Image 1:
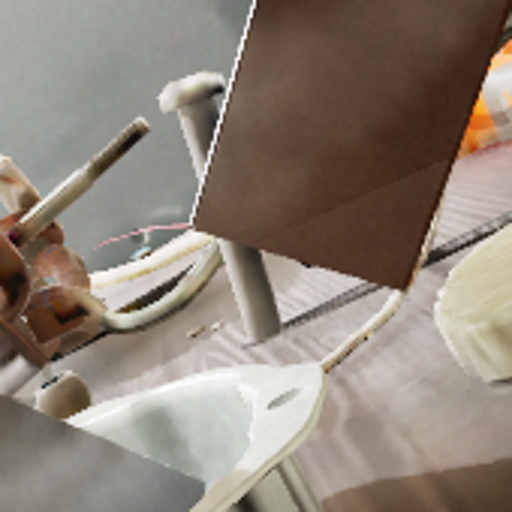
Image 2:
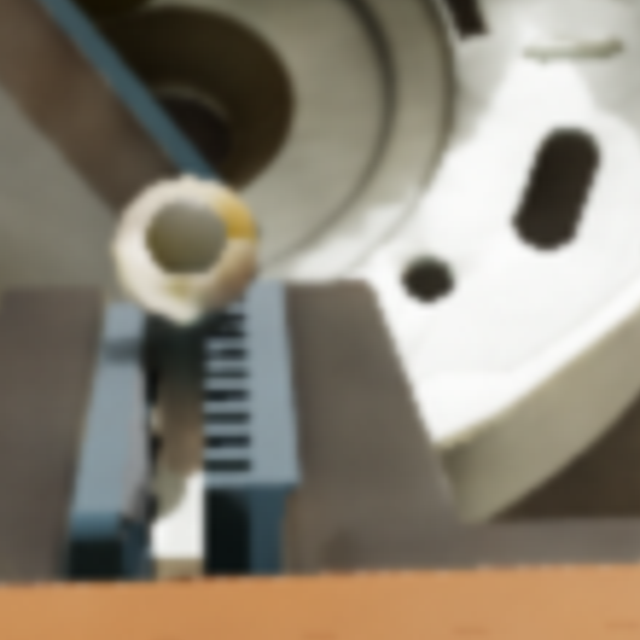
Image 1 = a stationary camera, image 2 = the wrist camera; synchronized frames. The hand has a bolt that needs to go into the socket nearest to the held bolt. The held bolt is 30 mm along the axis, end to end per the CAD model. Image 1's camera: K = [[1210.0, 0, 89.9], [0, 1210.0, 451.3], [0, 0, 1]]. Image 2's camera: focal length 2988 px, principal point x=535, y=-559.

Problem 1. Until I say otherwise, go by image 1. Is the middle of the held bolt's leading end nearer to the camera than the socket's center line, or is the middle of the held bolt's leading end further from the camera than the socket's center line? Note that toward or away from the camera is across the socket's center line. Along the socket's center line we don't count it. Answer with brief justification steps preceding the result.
Image 1: leading end at x=267, y=336, socket at x=284, y=398
Image 2: leading end at x=190, y=444, socket at x=148, y=487
Let g be the gap along the axis, d the offset away from image 1's camera, and s the offset to the right in image 1
s ≈ 1.9 mm
In image 1 it looks 7.2 mm out along the axis: 0.97 g + 0.26 d = 7.2
In image 2 it looks 2.6 mm across the axis (right is positive): 0.99 d + 0.11 s = 2.6
Solving: g = 6.8 mm, d = 2.4 mm
=> Further

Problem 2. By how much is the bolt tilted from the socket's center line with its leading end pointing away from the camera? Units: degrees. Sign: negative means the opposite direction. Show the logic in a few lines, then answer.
If it were straight, the bolt would be seen about 78° from end-on
It's seen about 77° from end-on
Its rear end leans 78 - 77 = 1° nearer to the camera, so its leading end points further from the camera
=> 1

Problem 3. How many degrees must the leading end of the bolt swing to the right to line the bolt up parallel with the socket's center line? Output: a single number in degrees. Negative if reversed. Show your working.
Leading end at x=267, y=336
30 mm back along its center line: x=187, y=79
If it were straight, that would be at x=133, y=105
The difference has a component of 59.7 px to the right
At about 9.33 px/mm, that's 59.7 / 9.33 = 6.4 mm
Its rear end leans asin(6.4 / 30) = 12° that way, so its leading end points to the left
=> 12
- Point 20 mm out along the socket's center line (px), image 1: x=197, y=248
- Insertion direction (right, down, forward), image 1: [0.52, 0.83, 0.21]
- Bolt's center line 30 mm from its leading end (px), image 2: x=186, y=238
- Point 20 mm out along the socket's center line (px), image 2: x=140, y=293
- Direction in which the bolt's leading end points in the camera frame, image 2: [-0.08, 0.61, 0.79]
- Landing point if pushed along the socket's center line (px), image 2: x=192, y=507
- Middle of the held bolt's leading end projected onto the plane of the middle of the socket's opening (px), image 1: x=296, y=386

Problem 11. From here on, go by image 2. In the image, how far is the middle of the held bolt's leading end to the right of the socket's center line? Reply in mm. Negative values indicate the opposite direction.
2.6
